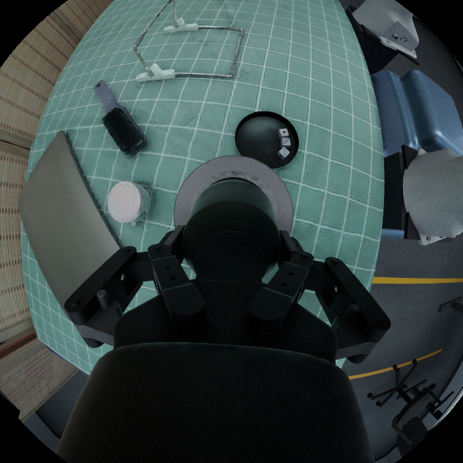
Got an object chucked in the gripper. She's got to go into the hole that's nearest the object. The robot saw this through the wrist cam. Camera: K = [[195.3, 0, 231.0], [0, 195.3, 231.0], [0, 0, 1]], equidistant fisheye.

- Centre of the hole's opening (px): (233, 214)
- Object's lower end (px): (233, 220)
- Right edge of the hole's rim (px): (271, 214)
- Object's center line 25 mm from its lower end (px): (232, 233)
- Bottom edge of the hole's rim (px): (233, 252)
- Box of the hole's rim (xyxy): [195, 177, 271, 252]
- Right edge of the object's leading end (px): (274, 221)
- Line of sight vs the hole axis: 1.6°
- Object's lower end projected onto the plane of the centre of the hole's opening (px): (233, 220)
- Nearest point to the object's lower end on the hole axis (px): (233, 214)

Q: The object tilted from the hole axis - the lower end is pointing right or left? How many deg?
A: 1.1° right

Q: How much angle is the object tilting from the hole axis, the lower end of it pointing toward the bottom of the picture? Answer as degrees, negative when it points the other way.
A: -23.6

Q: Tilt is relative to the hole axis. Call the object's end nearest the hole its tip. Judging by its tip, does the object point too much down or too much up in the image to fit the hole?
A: up

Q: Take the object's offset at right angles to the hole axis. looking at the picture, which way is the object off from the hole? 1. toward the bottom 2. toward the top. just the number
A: 1

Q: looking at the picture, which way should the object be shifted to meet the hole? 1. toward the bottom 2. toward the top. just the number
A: 2
